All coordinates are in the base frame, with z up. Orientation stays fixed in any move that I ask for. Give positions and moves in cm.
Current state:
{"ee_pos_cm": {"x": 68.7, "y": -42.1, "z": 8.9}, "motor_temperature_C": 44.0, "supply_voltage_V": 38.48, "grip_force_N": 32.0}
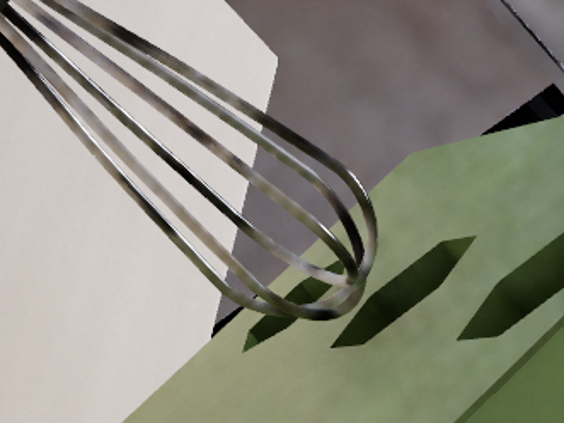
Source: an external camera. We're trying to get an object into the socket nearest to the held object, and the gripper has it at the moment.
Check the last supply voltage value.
38.48 V
